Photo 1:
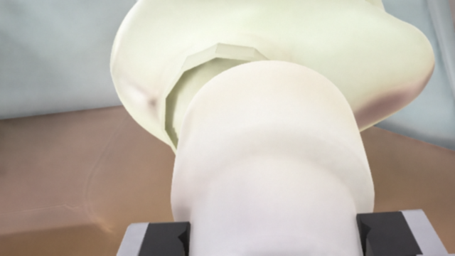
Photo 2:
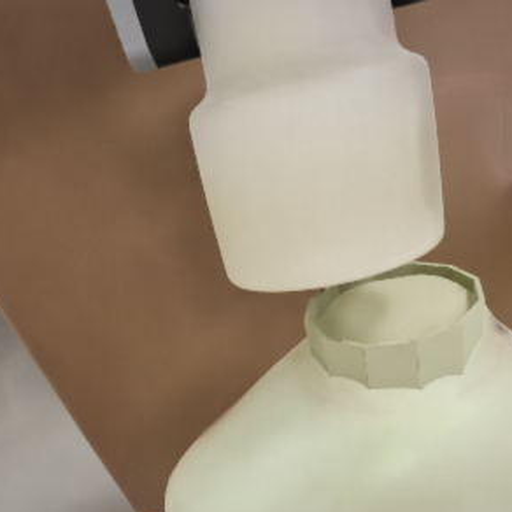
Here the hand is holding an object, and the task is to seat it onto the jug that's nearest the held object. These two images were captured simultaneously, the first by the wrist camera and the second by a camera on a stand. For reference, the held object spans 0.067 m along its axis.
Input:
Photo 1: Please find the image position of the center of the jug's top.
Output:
[228, 120]
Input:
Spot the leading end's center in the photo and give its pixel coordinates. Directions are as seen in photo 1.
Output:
[267, 138]
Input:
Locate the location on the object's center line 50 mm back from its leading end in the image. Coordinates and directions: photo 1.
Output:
[273, 249]
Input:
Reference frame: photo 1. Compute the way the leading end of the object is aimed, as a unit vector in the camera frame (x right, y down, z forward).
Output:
[0.04, -0.52, 0.85]
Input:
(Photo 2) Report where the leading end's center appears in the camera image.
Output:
[334, 254]
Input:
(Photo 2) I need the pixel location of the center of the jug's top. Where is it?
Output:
[391, 299]
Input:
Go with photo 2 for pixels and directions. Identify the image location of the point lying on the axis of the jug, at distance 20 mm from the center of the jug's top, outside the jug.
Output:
[384, 227]
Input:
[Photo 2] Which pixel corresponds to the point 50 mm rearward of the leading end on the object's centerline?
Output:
[290, 8]
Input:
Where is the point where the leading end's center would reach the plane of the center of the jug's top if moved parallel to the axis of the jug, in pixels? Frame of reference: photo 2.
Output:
[343, 307]
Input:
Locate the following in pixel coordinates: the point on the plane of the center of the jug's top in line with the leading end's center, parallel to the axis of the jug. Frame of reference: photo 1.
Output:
[266, 119]
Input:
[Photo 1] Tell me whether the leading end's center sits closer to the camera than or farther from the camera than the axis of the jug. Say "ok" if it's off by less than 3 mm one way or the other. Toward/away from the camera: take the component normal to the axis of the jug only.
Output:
ok
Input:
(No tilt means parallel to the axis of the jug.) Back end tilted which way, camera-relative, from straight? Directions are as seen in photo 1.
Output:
Away from the camera.
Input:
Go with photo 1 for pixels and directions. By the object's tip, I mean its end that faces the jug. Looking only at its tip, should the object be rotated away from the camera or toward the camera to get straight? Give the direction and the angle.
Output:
Away from the camera, 5.9°
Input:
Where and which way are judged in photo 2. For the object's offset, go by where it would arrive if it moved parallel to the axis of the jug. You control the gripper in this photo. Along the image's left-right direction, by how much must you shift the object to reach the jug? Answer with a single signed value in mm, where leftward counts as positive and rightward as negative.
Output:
-14.0 mm
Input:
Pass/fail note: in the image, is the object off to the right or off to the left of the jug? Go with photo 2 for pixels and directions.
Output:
Off to the left
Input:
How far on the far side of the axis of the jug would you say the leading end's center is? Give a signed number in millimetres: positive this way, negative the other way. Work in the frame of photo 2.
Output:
-0.5
